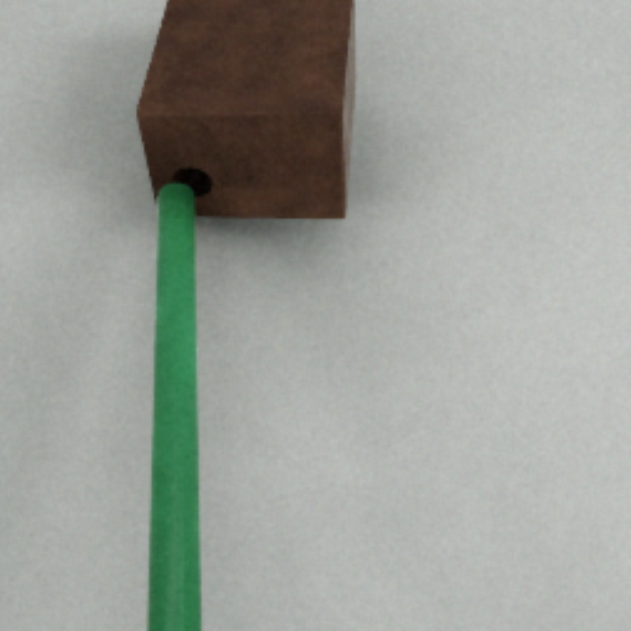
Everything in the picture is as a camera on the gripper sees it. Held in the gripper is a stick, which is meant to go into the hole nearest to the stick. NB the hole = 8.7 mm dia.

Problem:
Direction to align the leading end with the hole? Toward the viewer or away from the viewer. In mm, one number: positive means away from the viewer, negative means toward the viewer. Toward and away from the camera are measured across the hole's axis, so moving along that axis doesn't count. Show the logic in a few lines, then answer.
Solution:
Leading end at [176, 197], hole at [192, 182]
Gap along the axis ≈ 1.7 mm
Pushed straight in, it lands at [177, 191]
Its miss has a component of 12.0 px away from the viewer
Scale that way ≈ 3.34 px/mm
Offset = 12.0 / 3.34 = 3.6 mm
Answer: -3.6
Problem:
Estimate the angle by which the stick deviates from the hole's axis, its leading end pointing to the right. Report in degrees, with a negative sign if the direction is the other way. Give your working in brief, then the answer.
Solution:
Leading end at [176, 197]
50 mm back along its center line: [176, 375]
If it were straight, that would be at [131, 393]
The difference has a component of 39.5 px to the right
At about 5.64 px/mm, that's 39.5 / 5.64 = 7.0 mm
Its rear end leans asin(7.0 / 50) = 8° that way, so its leading end points to the left
Answer: -8
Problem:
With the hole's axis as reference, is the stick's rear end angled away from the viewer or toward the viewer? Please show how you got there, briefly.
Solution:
Leading end at [176, 197]
50 mm back along its center line: [176, 375]
If it were straight, that would be at [131, 393]
The difference has a component of 22.4 px toward the viewer
At about 3.15 px/mm, that's 22.4 / 3.15 = 7.1 mm
Its rear end leans asin(7.1 / 50) = 8° that way, so its leading end points away from the viewer
Answer: Toward
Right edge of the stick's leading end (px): [194, 199]
